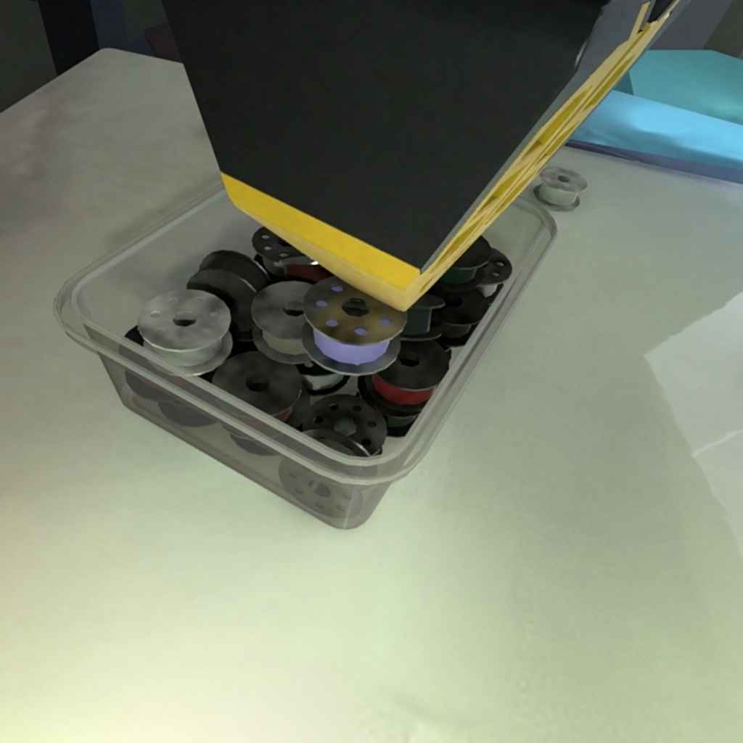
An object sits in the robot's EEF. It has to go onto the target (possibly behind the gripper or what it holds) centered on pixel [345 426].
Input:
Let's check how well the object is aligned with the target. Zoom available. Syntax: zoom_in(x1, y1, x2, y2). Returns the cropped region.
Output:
zoom_in(210, 280, 490, 560)
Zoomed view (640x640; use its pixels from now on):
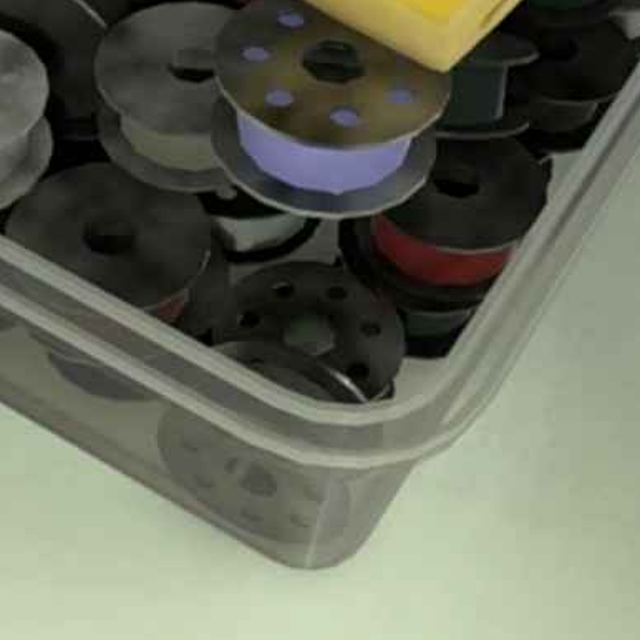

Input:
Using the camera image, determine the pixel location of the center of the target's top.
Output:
(309, 334)

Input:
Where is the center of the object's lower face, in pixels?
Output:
(323, 134)

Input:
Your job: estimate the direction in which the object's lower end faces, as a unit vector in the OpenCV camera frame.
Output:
[-0.13, 0.68, 0.72]

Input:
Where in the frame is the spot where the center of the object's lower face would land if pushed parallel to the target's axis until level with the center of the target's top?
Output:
(297, 327)

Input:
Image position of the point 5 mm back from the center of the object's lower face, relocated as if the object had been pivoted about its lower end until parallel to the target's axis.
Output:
(328, 94)

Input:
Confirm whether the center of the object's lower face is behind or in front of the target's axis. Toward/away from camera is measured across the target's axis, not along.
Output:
Behind

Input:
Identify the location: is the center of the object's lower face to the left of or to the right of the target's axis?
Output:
Left

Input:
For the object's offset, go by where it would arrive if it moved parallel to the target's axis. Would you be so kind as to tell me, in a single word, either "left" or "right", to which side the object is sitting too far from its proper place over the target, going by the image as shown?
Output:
left

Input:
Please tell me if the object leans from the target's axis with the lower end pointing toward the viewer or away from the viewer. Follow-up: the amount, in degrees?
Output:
0.7° toward

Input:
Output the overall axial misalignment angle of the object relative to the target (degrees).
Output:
0.8
